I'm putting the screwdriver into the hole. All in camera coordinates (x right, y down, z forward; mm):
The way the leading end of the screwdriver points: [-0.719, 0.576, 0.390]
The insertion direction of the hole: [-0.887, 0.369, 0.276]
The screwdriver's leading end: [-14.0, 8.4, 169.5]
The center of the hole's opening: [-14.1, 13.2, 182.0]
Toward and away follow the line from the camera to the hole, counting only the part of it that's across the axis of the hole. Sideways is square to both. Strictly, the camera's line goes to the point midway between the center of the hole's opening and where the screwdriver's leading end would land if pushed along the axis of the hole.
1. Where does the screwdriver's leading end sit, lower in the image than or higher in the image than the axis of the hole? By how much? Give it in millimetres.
4.1 mm higher
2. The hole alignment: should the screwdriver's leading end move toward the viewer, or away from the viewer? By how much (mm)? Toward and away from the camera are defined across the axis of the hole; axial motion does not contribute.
11.6 mm away
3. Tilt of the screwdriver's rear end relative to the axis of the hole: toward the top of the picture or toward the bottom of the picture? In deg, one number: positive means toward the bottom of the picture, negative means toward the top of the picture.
-15
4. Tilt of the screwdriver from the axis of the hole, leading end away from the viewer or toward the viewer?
Away
